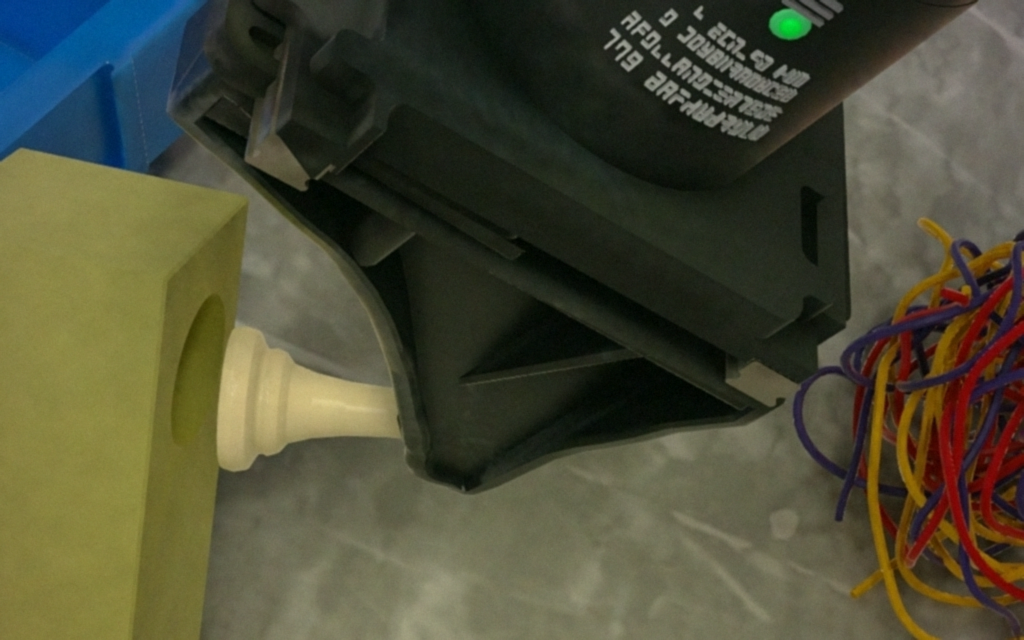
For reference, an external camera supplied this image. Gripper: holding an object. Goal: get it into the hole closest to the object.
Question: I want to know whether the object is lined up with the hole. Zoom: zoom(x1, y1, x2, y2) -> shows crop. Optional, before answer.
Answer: zoom(30, 160, 390, 520)
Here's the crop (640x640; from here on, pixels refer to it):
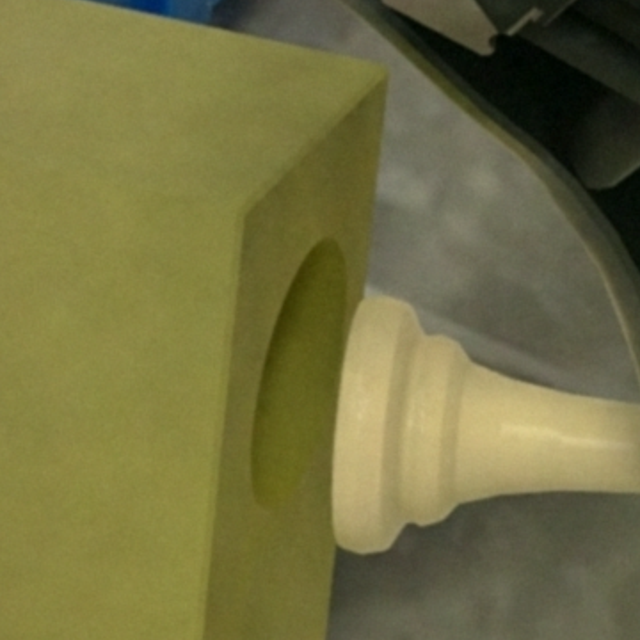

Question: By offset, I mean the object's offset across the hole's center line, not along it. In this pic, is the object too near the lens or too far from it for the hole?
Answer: Too near

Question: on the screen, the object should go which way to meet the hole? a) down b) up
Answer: b

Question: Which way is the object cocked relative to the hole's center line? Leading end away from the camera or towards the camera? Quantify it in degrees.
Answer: towards, 7°

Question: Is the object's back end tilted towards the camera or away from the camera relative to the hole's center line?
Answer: away

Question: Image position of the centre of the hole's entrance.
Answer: (300, 375)

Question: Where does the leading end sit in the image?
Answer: (350, 422)

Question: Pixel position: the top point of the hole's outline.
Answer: (332, 237)

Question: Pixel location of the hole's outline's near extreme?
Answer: (263, 366)

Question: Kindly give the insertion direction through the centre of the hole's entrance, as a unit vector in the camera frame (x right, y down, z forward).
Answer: [-0.97, -0.21, 0.13]

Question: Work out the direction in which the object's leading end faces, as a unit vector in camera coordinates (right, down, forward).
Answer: [-1.00, -0.09, 0.00]

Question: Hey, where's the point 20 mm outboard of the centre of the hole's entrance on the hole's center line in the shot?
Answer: (497, 420)

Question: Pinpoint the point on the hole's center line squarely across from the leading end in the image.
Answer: (362, 389)

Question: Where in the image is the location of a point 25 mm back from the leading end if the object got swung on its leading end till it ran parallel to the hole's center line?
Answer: (600, 479)

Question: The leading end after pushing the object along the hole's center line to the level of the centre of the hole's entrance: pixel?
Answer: (288, 408)

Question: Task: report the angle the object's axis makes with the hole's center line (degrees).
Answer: 10°
